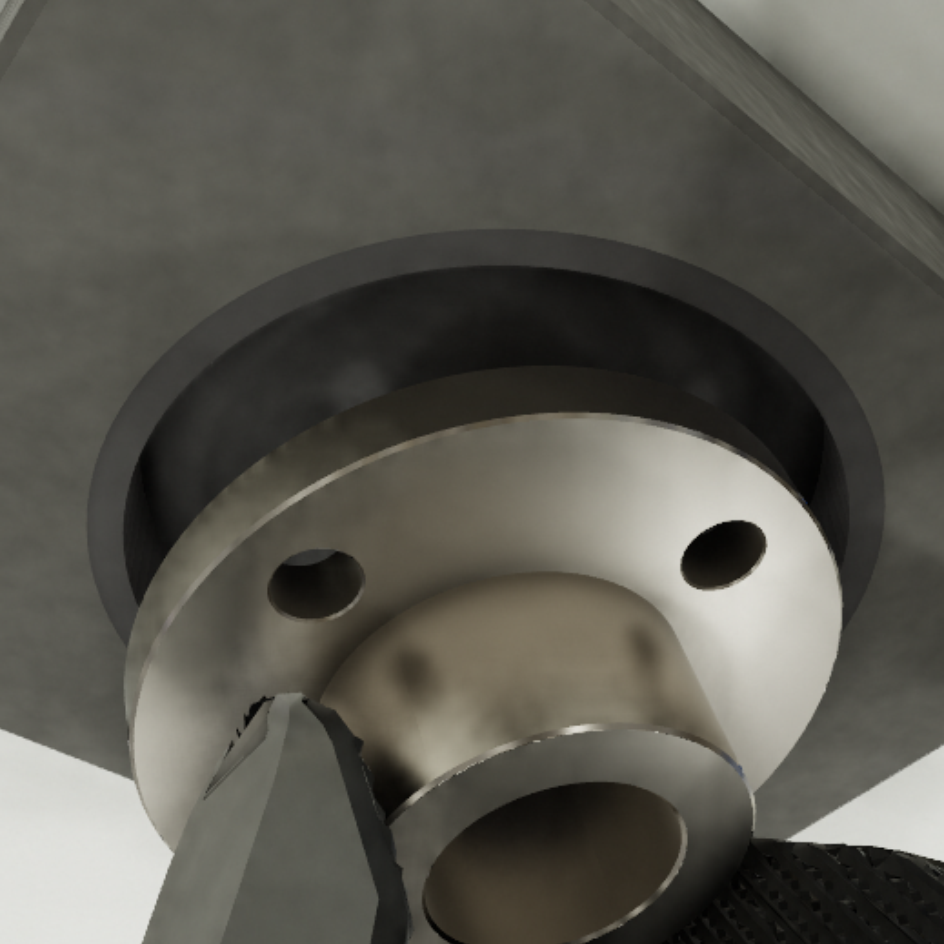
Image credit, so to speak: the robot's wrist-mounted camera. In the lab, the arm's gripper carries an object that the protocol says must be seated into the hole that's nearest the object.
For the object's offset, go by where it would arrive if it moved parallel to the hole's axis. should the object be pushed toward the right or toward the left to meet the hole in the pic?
toward the right

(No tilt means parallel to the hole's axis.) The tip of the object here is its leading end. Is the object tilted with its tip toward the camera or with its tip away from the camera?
It's tilted 4° with its tip away from the camera.

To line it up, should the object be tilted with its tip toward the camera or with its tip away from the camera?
Tilt it 4° with its tip toward the camera.

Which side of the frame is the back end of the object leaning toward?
Right

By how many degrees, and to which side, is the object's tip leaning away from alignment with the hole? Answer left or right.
12 degrees, left

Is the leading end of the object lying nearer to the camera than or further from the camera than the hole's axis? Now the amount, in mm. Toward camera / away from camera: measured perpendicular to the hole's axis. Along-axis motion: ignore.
0.4 mm nearer

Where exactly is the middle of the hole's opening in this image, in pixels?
(488, 571)

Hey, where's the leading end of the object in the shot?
(483, 663)

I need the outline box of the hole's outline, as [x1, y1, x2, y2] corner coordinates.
[123, 267, 849, 781]

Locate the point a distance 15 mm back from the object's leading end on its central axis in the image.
(531, 802)

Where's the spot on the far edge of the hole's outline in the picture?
(498, 781)

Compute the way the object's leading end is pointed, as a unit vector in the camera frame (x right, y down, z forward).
[-0.24, -0.67, 0.70]

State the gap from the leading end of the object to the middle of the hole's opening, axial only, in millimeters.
10.8

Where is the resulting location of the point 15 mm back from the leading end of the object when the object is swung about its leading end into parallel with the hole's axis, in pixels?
(490, 816)

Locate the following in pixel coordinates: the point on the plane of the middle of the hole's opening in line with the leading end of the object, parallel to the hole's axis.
(478, 568)
